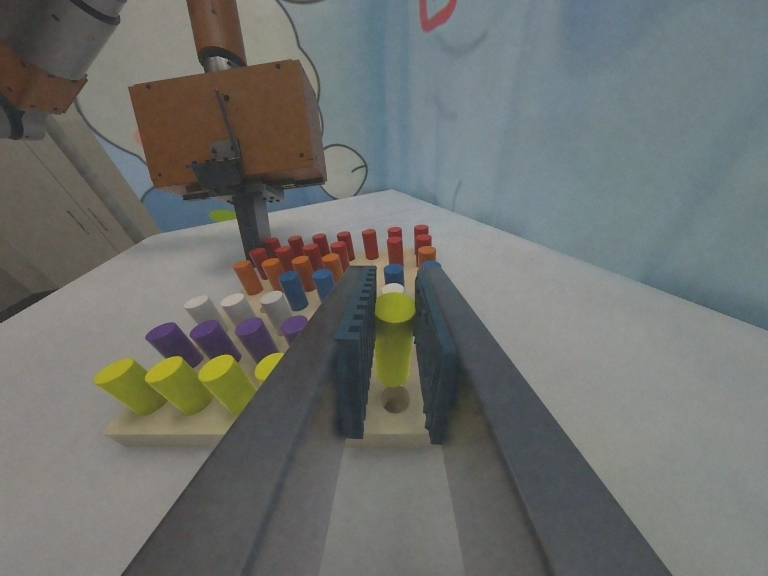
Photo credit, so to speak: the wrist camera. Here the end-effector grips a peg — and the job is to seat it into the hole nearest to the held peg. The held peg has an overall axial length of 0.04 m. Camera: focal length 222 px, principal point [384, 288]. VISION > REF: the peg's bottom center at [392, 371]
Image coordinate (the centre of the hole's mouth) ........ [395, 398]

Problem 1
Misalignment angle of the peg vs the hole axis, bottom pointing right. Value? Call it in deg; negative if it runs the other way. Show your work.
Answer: Bottom at [392, 371]
30 mm back along its center line: [393, 326]
If it were straight, that would be at [385, 321]
The difference has a component of 7.2 px right
At about 2.8 px/mm, that's 7.2 / 2.8 = 2.6 mm
Its tail end leans asin(2.6 / 30) = 5° that way, so its bottom points left
Final answer: -5
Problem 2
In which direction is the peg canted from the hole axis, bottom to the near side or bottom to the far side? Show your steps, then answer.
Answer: Bottom at [392, 371]
30 mm back along its center line: [393, 326]
If it were straight, that would be at [385, 321]
The difference has a component of 5.8 px to the near side
At about 1.96 px/mm, that's 5.8 / 1.96 = 3.0 mm
Its tail end leans asin(3.0 / 30) = 6° that way, so its bottom points to the far side
Final answer: far side
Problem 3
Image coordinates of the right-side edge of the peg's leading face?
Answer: [408, 370]
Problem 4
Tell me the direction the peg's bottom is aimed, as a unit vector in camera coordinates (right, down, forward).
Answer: [0.01, 0.77, 0.64]
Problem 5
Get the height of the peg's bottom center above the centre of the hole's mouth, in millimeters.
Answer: 21.4 mm
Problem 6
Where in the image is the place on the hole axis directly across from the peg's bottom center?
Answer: [391, 372]
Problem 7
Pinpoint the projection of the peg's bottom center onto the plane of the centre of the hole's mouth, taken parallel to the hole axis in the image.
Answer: [396, 398]
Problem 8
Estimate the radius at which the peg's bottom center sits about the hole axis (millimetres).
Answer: 0.4 mm
